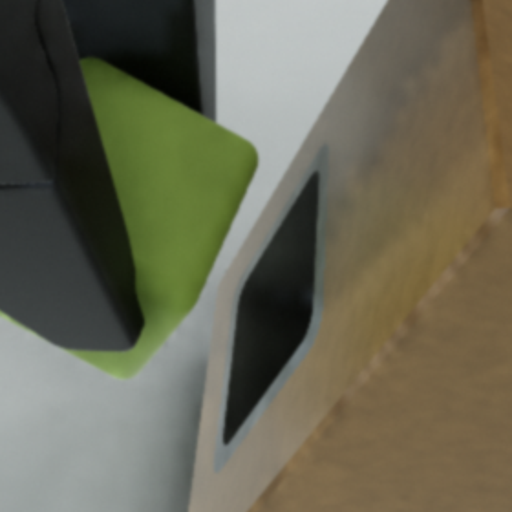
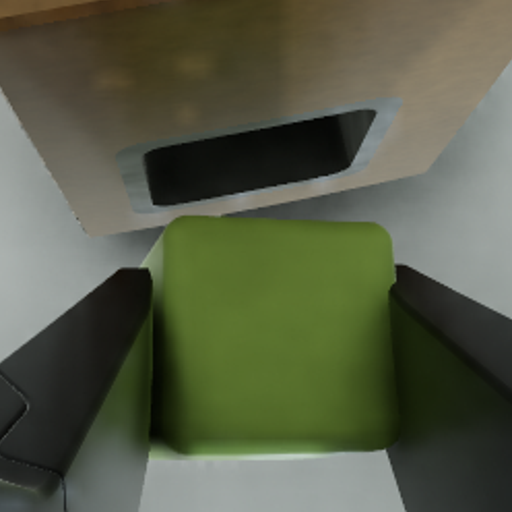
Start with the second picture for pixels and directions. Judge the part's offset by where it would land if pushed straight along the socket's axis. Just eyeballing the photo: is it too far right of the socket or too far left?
It's too far left.
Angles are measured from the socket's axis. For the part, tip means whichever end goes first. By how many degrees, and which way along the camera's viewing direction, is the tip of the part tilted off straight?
5° away from the camera
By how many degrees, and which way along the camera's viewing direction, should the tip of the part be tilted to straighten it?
5° toward the camera
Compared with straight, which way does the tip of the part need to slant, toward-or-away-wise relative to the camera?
Toward the camera
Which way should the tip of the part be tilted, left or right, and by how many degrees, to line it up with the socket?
Left, 10 degrees
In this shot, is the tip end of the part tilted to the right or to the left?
It's tilted to the right.
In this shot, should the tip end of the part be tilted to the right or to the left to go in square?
It should be tilted to the left.
